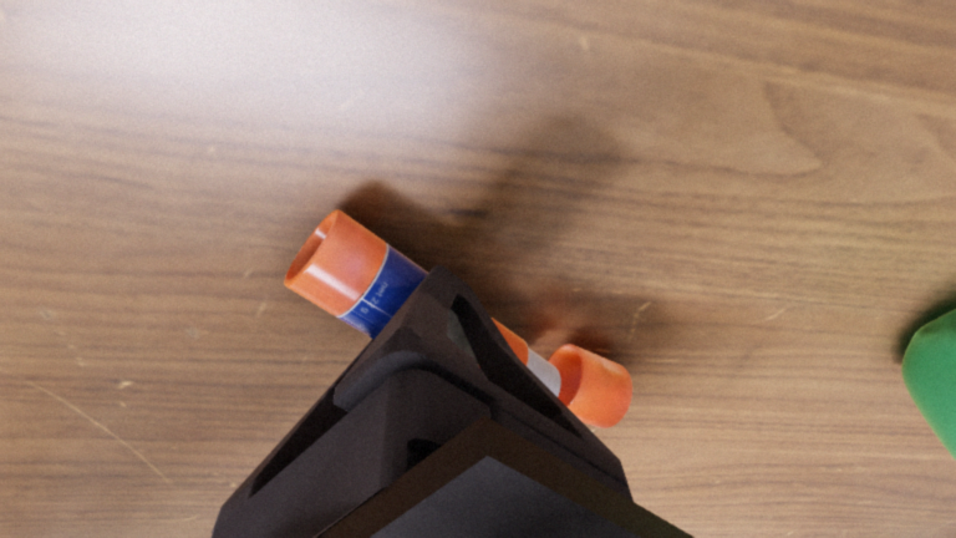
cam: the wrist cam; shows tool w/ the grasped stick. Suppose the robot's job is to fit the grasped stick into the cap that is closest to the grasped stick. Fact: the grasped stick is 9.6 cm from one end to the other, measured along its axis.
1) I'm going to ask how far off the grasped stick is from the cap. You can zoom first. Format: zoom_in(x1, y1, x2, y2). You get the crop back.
zoom_in(280, 108, 710, 538)
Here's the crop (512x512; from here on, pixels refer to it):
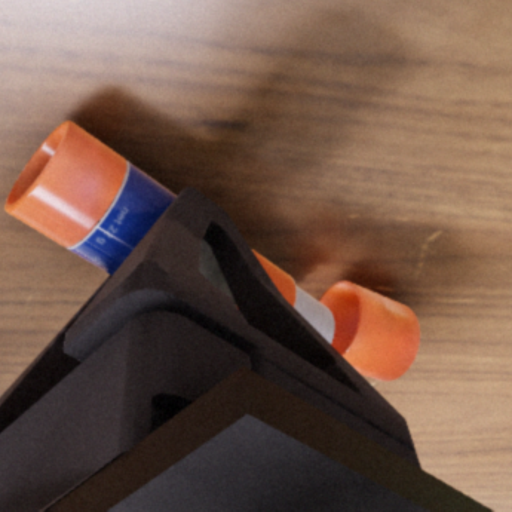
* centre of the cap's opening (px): (334, 320)
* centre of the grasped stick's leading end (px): (304, 339)
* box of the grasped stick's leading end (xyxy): [276, 304, 335, 377]
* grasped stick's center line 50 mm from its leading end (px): (181, 258)
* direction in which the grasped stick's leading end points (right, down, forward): [0.72, 0.54, 0.42]
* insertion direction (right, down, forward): [0.85, 0.37, 0.37]
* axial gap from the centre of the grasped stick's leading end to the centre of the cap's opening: 11 mm
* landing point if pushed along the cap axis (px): (333, 349)
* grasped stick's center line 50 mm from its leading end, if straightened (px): (159, 289)
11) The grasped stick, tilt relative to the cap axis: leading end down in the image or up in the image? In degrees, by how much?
down, 11 degrees
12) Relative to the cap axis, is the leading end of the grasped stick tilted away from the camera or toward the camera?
away
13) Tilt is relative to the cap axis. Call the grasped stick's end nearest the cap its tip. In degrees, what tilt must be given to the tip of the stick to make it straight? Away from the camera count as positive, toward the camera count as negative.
-6°
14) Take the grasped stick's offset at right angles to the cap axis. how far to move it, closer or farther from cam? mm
farther, 5 mm
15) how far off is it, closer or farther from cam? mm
closer, 5 mm
